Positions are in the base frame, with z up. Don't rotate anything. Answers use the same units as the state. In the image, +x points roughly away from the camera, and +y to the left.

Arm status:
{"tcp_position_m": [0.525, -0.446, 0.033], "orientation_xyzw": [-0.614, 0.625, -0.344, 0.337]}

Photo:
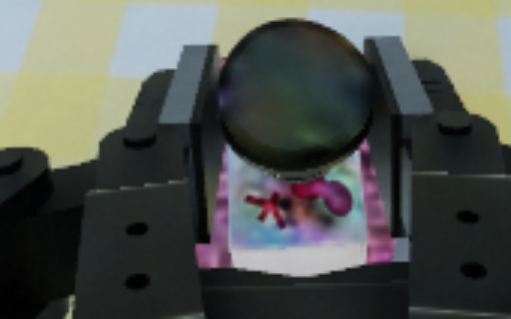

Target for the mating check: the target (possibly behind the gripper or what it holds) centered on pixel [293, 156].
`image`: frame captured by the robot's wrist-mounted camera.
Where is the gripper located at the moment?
[0.525, -0.446, 0.033]
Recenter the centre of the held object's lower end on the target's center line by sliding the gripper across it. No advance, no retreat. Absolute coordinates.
[0.527, -0.446, 0.033]
